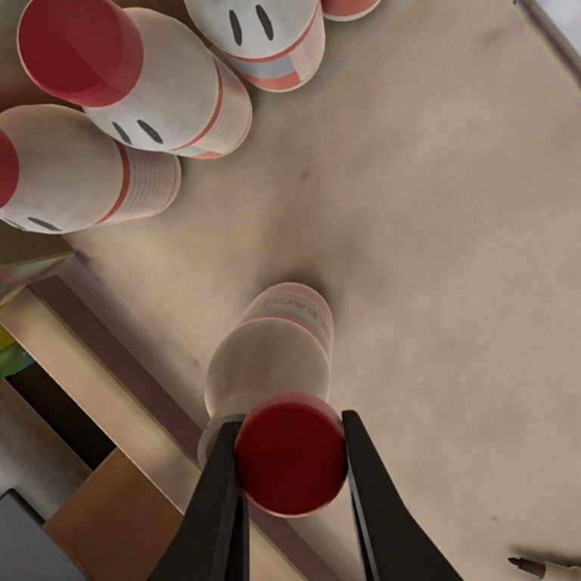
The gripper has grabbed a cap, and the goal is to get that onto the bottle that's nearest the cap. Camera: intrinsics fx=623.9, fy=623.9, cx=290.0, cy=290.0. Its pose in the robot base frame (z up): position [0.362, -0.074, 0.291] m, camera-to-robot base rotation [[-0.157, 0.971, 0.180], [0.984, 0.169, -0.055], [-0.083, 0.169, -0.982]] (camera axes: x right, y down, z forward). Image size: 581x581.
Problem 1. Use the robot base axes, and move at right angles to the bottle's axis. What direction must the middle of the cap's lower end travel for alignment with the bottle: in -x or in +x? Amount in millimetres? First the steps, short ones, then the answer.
Move right ≈ -11.1 mm, along [0.11, 0.99, 0.00]
Move away from the camera ≈ 8.5 mm, along [0.99, -0.11, 0.00]
x: -11.1 × 0.11 + 8.5 × 0.99 = 7.2 mm
So: 7.2 mm +x
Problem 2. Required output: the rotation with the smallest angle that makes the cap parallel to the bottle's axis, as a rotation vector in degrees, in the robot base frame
[1, 10, 0]
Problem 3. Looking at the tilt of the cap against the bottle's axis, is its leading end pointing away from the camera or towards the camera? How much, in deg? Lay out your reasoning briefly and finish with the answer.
Leading end at (292, 444)
10 mm back along its center line: (291, 456)
If it were straight, that would be at (289, 463)
The difference has a component of 7.7 px towards the camera
At about 4.34 px/mm, that's 7.7 / 4.34 = 1.8 mm
Its rear end leans asin(1.8 / 10) = 10° that way, so its leading end points away from the camera
So: 10 degrees away
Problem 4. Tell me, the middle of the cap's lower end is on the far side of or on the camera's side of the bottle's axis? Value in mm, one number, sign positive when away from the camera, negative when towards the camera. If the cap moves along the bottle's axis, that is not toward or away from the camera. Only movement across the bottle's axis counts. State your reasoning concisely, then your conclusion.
Leading end at (292, 444), bottle at (240, 455)
Gap along the axis ≈ 4.5 mm
Pushed straight on, it lands at (294, 436)
Its miss has a component of 33.1 px towards the camera
Scale that way ≈ 3.91 px/mm
Offset = 33.1 / 3.91 = 8.5 mm
So: -8.5
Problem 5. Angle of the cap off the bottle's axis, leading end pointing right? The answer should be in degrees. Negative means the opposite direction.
0
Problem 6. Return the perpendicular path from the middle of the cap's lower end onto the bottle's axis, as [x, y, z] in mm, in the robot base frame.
[7.2, -12.0, 0.0]
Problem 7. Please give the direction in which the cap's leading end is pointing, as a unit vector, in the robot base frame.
[0.18, -0.02, -0.98]
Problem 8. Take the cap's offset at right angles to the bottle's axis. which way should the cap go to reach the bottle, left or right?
left
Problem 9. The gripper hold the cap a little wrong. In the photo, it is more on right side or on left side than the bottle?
Right side
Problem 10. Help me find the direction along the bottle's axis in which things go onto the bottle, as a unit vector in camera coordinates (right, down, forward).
[0.08, -0.17, 0.98]
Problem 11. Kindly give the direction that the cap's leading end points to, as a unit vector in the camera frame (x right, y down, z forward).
[0.04, 0.00, 1.00]
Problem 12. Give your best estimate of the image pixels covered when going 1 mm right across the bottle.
4.1
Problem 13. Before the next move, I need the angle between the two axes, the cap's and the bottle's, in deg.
10
